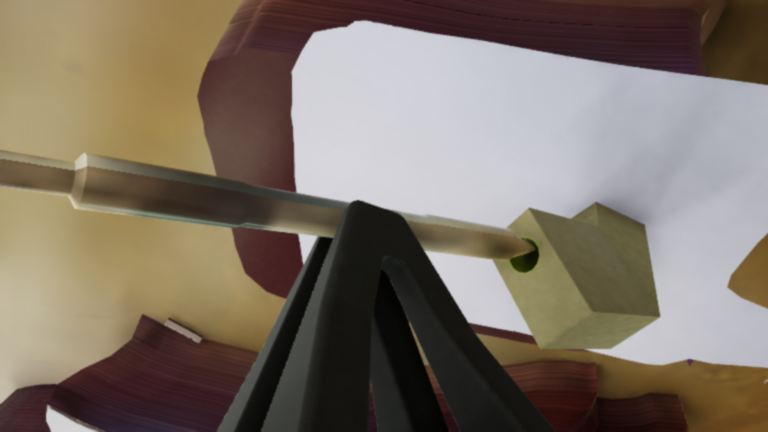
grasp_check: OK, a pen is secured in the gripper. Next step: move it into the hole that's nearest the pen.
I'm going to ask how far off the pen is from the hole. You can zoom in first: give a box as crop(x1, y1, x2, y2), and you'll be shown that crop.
crop(450, 170, 590, 310)
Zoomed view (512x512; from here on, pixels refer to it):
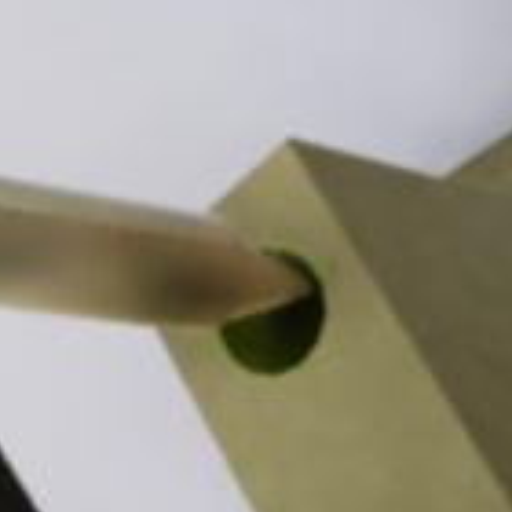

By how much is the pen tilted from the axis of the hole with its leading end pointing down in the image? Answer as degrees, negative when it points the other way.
-1

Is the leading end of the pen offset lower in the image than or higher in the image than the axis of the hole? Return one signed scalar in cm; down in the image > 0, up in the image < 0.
-0.24

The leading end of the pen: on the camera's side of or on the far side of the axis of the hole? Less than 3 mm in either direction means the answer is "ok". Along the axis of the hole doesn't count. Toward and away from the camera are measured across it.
camera's side
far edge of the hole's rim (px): [218, 301]
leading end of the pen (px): [306, 289]
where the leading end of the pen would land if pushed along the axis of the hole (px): [312, 290]
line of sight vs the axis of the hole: 35°
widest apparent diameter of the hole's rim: 127 px
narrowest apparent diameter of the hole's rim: 106 px
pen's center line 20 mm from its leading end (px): [144, 264]

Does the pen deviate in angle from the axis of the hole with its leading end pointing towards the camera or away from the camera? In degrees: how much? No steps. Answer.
3° towards

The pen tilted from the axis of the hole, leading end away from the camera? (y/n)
no
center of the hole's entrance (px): [270, 311]
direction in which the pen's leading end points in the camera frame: [0.79, 0.13, 0.60]
